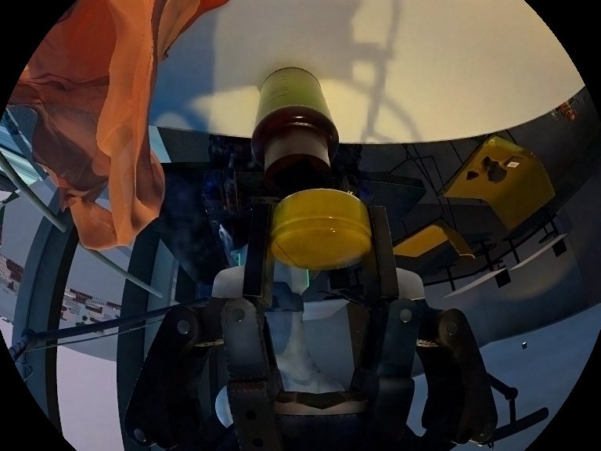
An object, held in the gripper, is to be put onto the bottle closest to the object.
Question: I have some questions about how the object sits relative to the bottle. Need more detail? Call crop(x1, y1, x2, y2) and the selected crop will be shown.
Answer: crop(200, 110, 390, 300)
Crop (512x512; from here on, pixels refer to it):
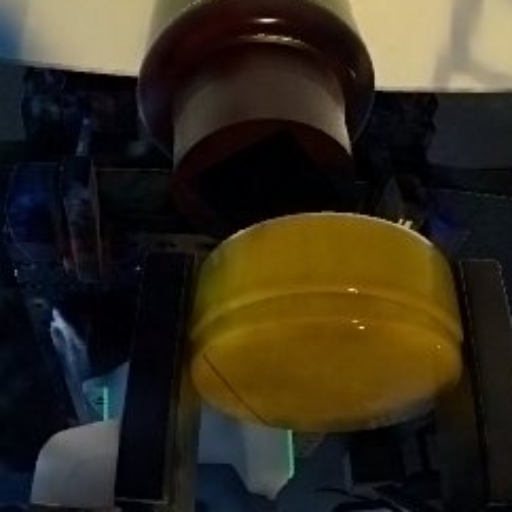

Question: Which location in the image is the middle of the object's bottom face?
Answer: (325, 295)

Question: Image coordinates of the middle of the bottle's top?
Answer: (265, 189)

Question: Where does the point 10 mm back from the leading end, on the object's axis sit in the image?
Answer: (326, 352)

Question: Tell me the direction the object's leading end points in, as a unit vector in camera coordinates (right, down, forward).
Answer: [0.04, -0.86, 0.51]

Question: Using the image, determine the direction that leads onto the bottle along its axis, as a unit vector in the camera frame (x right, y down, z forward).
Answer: [-0.07, -0.85, 0.53]

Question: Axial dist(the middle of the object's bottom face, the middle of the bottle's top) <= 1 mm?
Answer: no

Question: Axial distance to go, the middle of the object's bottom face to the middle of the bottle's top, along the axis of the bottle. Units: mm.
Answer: 22.4 mm

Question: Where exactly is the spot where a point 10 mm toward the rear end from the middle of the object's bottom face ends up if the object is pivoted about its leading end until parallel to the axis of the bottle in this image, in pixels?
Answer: (333, 351)

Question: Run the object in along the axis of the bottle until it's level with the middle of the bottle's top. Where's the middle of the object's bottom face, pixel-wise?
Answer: (310, 192)

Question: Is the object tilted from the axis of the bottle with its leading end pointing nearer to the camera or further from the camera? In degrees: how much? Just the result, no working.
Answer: 1° nearer

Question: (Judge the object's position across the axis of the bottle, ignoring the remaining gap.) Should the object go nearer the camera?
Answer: Yes

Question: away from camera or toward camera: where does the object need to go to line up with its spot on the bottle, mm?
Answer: toward camera, 2.1 mm

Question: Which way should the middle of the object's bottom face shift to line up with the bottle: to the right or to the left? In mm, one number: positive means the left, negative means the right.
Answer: 7.9

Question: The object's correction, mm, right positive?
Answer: -7.9 mm

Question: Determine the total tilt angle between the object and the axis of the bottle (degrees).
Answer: 6
